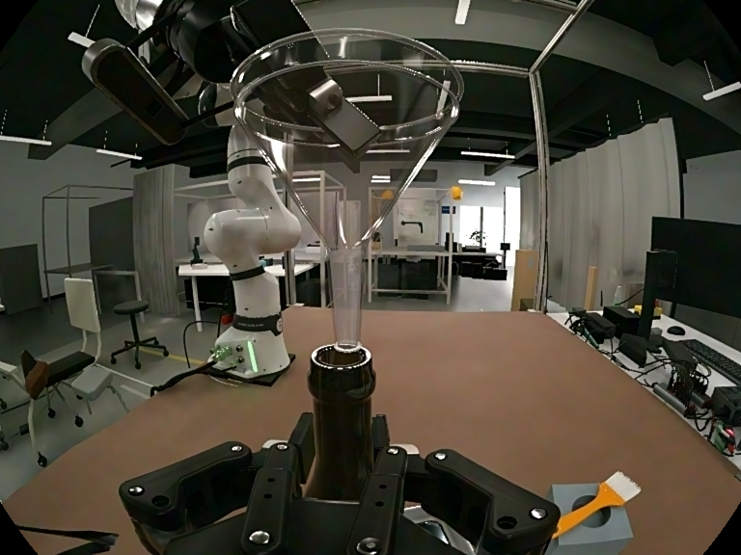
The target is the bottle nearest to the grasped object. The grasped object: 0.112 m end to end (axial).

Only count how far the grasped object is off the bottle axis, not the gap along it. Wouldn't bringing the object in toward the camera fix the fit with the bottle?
No

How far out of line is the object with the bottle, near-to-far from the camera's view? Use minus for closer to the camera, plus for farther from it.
-3.7 mm

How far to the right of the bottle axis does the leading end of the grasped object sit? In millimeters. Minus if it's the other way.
3.2

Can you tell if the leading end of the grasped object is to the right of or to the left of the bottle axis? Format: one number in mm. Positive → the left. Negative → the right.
-3.2

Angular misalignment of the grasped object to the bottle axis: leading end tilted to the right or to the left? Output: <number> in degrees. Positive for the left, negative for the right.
-0.4

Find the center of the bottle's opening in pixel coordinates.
(340, 355)

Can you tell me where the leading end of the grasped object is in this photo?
(347, 347)

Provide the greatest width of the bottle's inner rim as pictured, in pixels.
43 px

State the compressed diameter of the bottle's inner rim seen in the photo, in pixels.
18 px

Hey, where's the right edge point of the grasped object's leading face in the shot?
(361, 347)

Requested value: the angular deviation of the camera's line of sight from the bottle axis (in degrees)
65.8°

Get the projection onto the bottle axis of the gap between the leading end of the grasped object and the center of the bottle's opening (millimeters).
5.5 mm

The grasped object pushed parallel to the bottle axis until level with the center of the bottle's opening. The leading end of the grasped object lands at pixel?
(348, 358)
